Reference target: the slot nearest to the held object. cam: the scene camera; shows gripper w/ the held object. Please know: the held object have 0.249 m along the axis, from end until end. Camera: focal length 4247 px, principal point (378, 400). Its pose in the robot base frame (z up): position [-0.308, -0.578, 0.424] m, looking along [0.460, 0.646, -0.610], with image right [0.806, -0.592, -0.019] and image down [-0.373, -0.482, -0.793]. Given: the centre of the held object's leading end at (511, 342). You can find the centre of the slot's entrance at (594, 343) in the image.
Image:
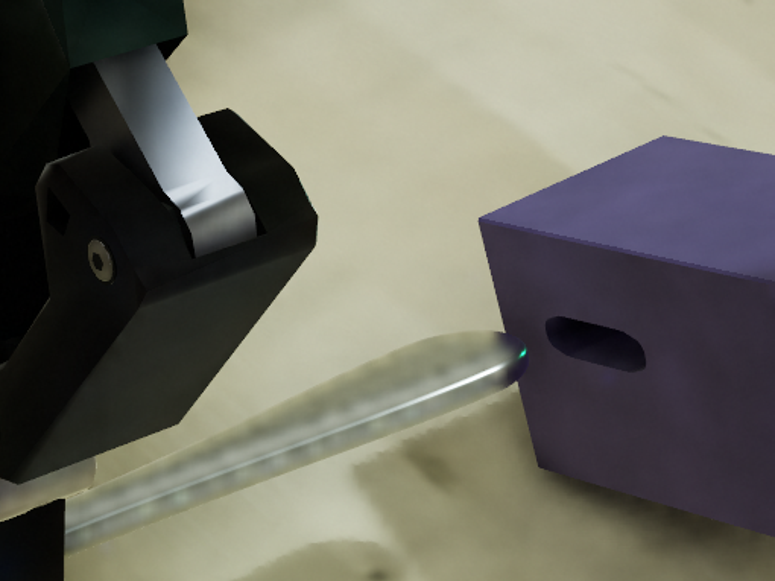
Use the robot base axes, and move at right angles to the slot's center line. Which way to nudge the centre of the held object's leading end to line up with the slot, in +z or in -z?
-z

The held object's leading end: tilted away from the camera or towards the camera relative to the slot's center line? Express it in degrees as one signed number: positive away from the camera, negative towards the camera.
1

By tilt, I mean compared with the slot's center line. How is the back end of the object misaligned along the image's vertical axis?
Tilted up

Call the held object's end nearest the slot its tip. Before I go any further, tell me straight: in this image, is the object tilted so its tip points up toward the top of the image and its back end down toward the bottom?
No

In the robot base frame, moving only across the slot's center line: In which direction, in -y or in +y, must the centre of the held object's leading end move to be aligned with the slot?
-y

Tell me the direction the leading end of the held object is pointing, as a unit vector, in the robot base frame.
[1.00, -0.01, -0.04]

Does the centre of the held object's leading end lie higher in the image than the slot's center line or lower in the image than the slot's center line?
higher

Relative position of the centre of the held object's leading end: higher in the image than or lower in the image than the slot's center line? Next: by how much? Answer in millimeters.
higher, 5.5 mm

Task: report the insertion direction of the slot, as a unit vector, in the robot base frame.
[1.00, 0.00, 0.00]

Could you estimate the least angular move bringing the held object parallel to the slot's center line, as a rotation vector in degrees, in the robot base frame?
[0, -2, 0]

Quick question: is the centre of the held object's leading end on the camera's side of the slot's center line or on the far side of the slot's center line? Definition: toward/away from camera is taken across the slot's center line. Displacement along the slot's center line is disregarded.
far side

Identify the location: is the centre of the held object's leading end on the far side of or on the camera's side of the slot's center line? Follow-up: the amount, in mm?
far side, 4.7 mm

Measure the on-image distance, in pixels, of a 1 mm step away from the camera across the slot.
3.3

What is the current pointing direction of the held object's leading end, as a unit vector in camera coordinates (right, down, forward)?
[0.81, -0.34, 0.48]

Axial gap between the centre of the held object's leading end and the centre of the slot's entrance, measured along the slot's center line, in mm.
10.5 mm

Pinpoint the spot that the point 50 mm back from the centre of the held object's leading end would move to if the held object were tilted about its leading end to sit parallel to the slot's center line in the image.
(241, 467)

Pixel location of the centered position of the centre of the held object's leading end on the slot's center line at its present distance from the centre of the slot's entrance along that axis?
(540, 369)

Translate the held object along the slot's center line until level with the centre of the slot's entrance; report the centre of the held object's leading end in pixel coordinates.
(565, 317)
